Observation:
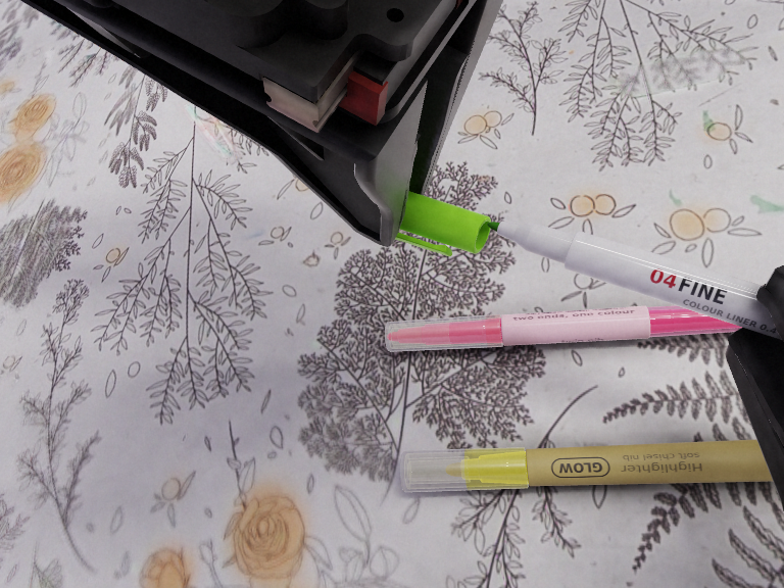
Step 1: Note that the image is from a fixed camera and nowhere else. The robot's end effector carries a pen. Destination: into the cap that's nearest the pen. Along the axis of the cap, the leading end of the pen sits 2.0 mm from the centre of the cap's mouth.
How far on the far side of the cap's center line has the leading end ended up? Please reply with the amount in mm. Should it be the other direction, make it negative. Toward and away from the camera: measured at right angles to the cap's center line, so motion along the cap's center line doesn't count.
-5.2
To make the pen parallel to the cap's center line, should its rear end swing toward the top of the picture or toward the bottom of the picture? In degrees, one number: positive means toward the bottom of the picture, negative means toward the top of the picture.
0
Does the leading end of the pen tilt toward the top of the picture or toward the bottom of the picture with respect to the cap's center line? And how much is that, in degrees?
0°
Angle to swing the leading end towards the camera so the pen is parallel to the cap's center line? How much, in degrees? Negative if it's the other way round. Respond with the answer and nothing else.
0
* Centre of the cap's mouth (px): (482, 235)
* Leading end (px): (487, 223)
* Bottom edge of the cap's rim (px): (477, 249)
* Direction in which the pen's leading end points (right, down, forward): [-0.85, -0.33, 0.40]
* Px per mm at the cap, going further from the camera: 1.1
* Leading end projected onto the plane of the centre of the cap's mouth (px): (480, 221)
